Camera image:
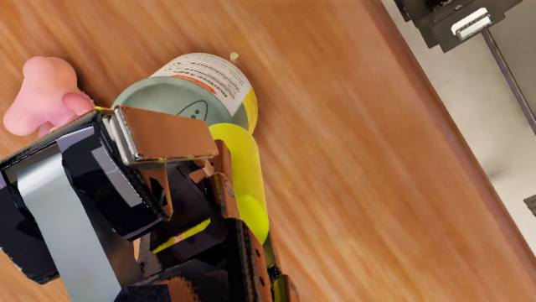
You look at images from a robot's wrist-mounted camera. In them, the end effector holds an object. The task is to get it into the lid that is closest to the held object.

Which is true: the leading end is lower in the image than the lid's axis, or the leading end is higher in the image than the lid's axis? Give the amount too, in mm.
higher, 2.6 mm
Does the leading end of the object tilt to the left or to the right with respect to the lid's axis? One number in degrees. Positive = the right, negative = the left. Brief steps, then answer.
Leading end at (224, 153)
10 mm back along its center line: (225, 163)
If it were straight, that would be at (219, 163)
The difference has a component of 5.4 px to the right
At about 2.31 px/mm, that's 5.4 / 2.31 = 2.3 mm
Its back end leans asin(2.3 / 10) = 13° that way, so its leading end points to the left
Answer: -13
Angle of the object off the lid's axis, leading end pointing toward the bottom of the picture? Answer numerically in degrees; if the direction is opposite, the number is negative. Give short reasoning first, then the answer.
Leading end at (224, 153)
10 mm back along its center line: (225, 163)
If it were straight, that would be at (219, 163)
The difference has a component of 0.6 px toward the bottom of the picture
At about 2.15 px/mm, that's 0.6 / 2.15 = 0.3 mm
Its back end leans asin(0.3 / 10) = 2° that way, so its leading end points toward the top of the picture
Answer: -2
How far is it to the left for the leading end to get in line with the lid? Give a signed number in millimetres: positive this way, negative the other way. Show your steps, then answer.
Leading end at (224, 153), lid at (171, 145)
Gap along the axis ≈ 11.8 mm
Pushed straight in, it lands at (230, 143)
Its miss has a component of 59.5 px to the right
Scale that way ≈ 2.08 px/mm
Offset = 59.5 / 2.08 = 28.6 mm
Answer: 28.6
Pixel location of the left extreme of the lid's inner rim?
(112, 141)
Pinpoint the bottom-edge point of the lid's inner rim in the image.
(176, 200)
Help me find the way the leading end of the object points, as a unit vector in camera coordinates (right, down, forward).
[-0.08, -0.42, 0.90]
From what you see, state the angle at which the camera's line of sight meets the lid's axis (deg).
30°
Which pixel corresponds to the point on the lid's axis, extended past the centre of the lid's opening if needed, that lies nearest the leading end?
(163, 155)
